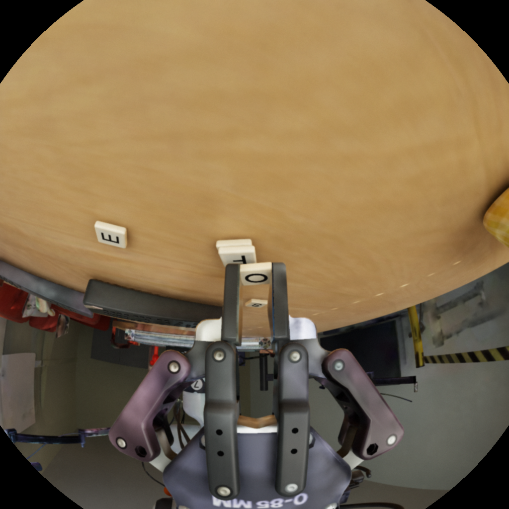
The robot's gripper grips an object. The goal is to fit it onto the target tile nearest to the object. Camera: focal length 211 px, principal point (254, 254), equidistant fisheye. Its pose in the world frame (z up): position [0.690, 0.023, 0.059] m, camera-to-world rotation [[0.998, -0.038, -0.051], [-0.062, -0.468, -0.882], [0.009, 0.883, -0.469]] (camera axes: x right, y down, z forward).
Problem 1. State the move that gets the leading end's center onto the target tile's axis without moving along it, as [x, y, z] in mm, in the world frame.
[-9.5, 0.6, 0.0]
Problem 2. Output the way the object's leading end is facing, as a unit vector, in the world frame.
[0.00, -0.06, -1.00]
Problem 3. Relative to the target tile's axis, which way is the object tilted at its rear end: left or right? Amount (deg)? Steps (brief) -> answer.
Leading end at (256, 271)
10 mm back along its center line: (256, 288)
If it were straight, that would be at (256, 289)
The difference has a component of 0.2 px left
At about 1.99 px/mm, that's 0.2 / 1.99 = 0.1 mm
Its rear end leans asin(0.1 / 10) = 1° that way, so its leading end points right
Answer: 1 degree left
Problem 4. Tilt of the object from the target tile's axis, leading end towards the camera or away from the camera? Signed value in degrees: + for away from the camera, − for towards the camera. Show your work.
If it were straight, the object would be seen about 67° from end-on
It's seen about 63° from end-on
Its rear end leans 67 - 63 = 4° towards the camera, so its leading end points away from the camera
Answer: 4
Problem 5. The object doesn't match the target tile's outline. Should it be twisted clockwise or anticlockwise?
clockwise
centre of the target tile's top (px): (238, 260)
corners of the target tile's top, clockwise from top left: (217, 253), (254, 251), (256, 267), (224, 268)
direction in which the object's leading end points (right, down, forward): [0.00, -0.85, 0.52]
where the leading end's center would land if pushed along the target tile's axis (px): (256, 260)
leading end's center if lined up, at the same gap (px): (238, 271)
